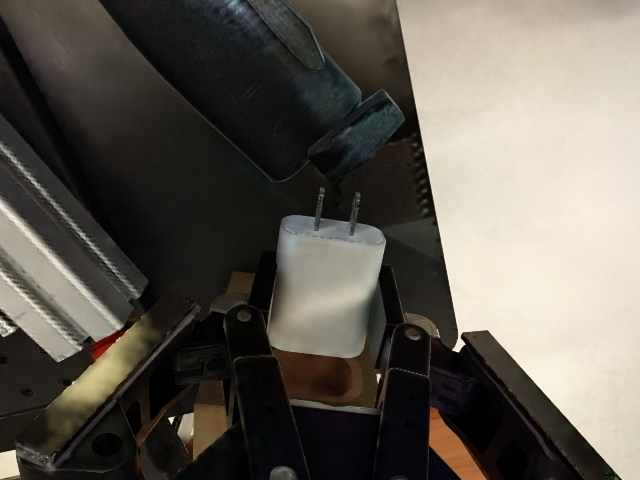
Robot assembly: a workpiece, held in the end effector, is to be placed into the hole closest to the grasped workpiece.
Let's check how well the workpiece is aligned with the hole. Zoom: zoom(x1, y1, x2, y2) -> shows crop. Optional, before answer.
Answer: zoom(180, 140, 510, 470)
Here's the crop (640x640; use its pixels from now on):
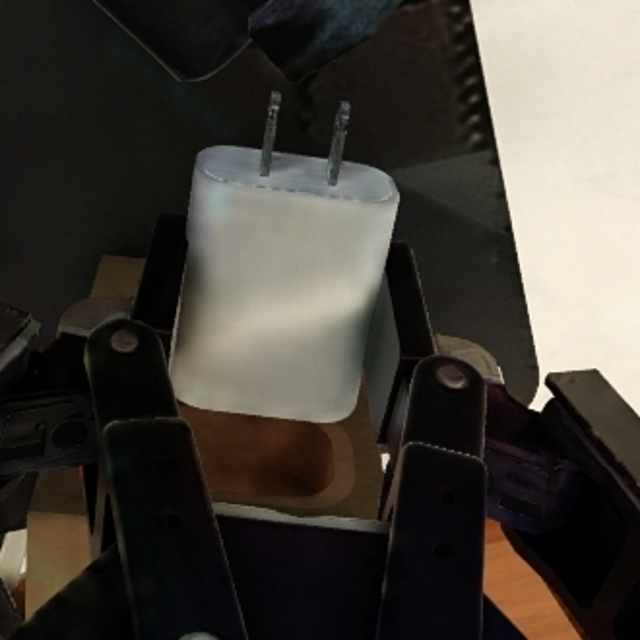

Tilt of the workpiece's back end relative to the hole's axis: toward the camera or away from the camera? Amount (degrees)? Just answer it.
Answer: away, 7°

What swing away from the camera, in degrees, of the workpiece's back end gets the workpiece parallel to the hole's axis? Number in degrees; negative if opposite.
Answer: -7

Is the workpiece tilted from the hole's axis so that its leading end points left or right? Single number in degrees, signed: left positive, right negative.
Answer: 1

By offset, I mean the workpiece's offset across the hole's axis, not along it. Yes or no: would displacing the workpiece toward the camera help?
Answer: Yes

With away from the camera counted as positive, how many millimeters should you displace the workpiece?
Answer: -3.9 mm
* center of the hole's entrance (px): (240, 449)
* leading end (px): (261, 385)
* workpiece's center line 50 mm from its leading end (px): (299, 159)
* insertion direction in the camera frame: [-0.13, 0.88, 0.46]
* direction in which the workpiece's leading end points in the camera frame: [-0.15, 0.92, 0.36]
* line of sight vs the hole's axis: 48°
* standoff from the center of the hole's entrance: 14.4 mm
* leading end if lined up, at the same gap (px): (248, 395)
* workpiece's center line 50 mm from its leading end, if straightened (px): (294, 171)
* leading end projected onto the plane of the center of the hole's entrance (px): (253, 438)
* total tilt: 7°
